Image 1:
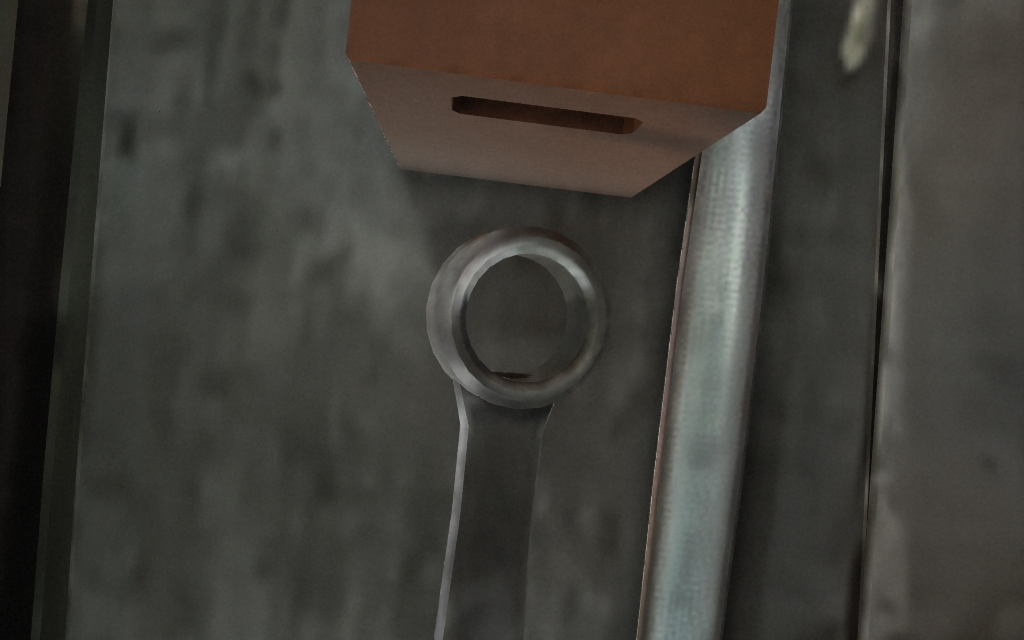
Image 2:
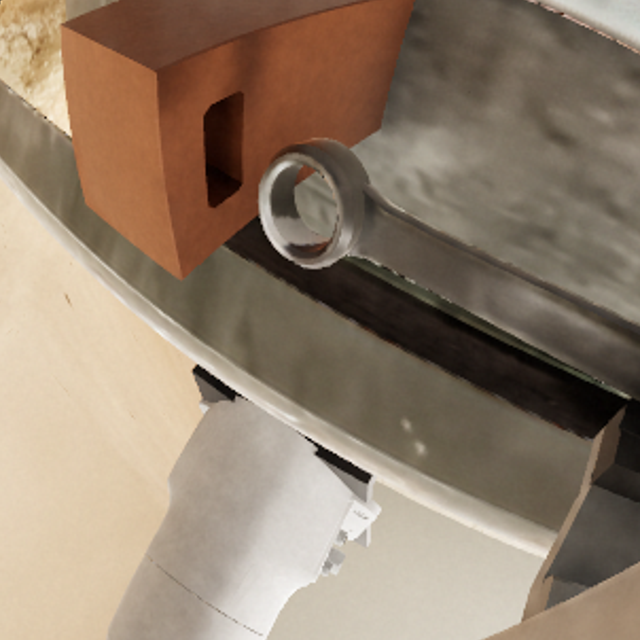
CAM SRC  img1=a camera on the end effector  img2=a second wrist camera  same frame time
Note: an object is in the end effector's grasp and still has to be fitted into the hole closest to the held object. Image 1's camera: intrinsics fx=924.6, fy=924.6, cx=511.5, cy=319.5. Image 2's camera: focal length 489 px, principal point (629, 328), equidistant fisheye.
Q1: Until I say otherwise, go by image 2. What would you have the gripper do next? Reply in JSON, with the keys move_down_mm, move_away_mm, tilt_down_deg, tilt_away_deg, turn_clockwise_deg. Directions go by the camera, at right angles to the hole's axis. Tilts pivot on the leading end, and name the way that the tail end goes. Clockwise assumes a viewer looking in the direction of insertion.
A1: {"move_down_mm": -0.4, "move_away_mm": -0.3, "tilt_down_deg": 1, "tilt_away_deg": 0, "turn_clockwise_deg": -15}

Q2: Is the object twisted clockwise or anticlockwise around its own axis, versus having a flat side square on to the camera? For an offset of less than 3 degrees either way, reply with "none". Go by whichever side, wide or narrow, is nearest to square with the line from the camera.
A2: anticlockwise
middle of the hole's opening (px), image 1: (545, 116)
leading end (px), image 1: (528, 227)
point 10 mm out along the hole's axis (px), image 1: (535, 195)
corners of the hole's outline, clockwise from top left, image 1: (450, 94), (646, 119), (630, 135), (452, 112)
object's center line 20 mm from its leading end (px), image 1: (511, 387)
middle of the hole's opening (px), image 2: (224, 152)
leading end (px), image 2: (270, 180)
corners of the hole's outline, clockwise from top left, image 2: (203, 109), (244, 88), (243, 187), (209, 212)
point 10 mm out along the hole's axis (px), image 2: (256, 170)
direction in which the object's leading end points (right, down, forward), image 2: [-0.88, -0.44, -0.19]
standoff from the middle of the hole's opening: 14.1 mm
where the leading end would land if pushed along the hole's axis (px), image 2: (224, 154)
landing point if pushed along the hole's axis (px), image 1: (541, 115)
